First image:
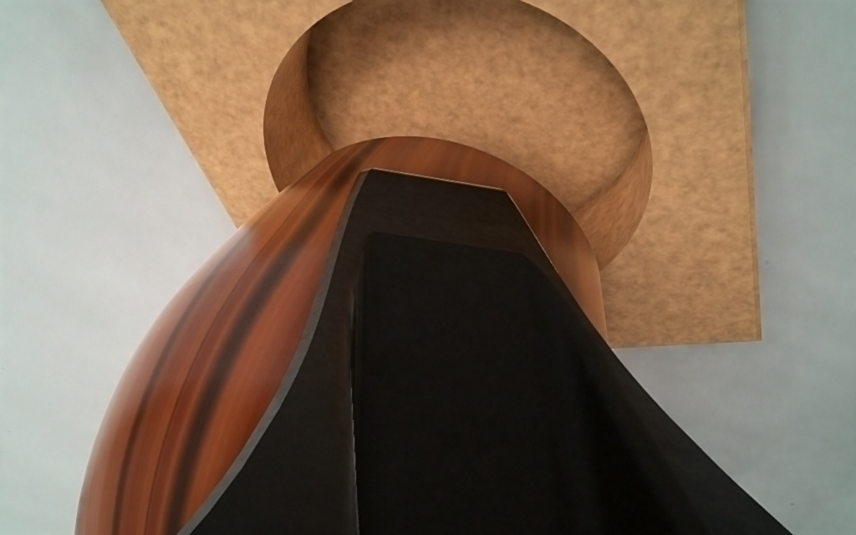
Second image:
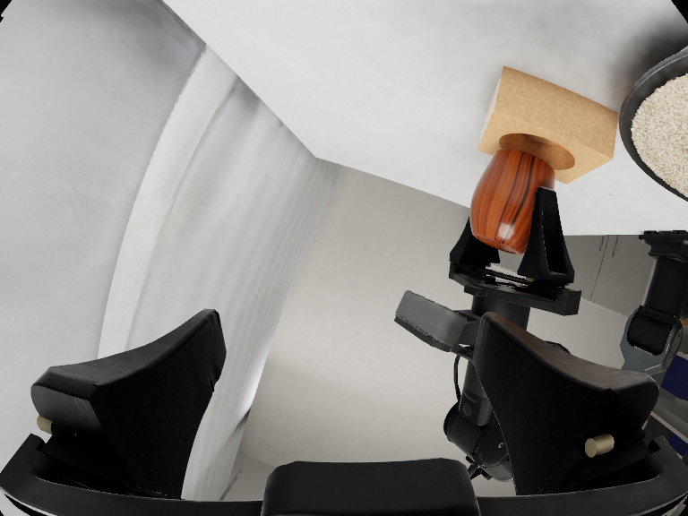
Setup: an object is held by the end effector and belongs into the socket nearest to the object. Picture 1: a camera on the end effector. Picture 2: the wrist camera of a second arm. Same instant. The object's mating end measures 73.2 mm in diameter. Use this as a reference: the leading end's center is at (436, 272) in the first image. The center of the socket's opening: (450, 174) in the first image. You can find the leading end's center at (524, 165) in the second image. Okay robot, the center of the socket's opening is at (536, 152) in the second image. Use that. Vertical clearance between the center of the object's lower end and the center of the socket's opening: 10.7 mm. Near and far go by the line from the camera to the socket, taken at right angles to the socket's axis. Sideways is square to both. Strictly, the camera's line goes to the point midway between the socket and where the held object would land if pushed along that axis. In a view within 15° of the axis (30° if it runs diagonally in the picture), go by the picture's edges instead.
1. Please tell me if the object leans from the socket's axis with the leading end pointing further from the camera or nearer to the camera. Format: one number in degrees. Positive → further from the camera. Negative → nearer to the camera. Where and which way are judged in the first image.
0.5

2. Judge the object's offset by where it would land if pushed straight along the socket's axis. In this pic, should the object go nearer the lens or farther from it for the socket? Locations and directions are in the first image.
Nearer

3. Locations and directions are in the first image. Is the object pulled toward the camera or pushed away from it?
pushed

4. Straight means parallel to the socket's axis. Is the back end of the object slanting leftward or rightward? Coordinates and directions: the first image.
It slants leftward.

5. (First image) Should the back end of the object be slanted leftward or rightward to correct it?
It should be slanted rightward.
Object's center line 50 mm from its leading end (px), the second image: (508, 213)
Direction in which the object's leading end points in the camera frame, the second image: [0.39, -0.92, -0.06]
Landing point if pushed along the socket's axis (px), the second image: (527, 155)
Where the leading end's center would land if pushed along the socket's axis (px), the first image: (446, 236)
